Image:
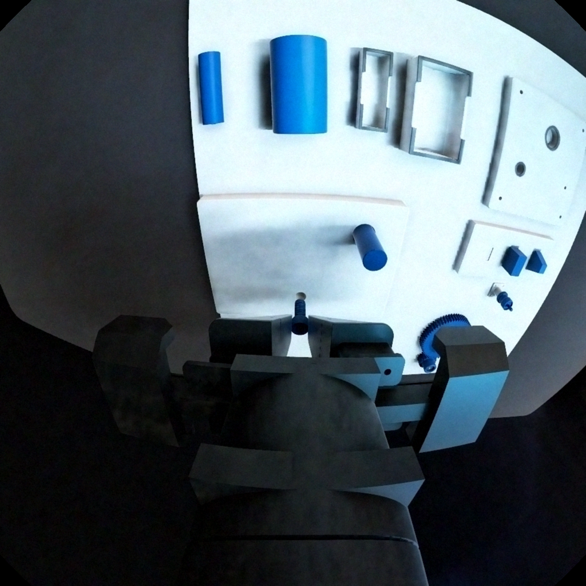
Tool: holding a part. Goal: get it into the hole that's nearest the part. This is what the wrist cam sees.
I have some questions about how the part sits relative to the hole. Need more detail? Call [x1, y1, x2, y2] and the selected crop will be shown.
[240, 260, 340, 360]
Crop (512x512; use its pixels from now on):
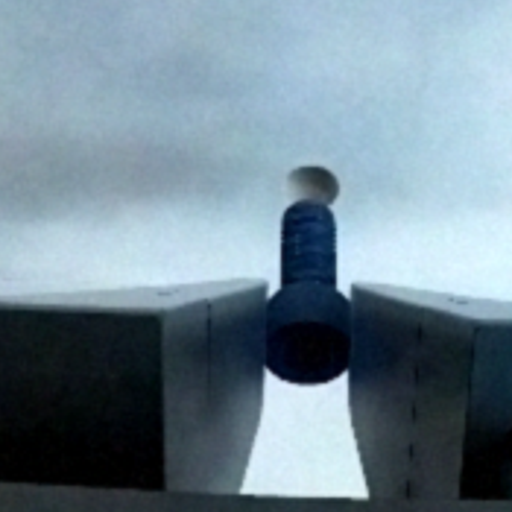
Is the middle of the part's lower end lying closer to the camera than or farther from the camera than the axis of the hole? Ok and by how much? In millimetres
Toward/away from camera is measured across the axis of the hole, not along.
8.8 mm closer
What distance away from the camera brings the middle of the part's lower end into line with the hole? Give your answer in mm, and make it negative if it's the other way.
8.8
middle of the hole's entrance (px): [310, 188]
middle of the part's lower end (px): [308, 220]
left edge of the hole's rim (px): [282, 188]
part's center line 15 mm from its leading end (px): [308, 289]
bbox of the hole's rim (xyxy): [282, 166, 338, 210]
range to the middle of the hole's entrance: 22.3 cm
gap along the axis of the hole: 18.4 mm
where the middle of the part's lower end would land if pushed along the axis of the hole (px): [309, 145]
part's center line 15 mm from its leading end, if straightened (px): [307, 290]
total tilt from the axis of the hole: 0.9 degrees
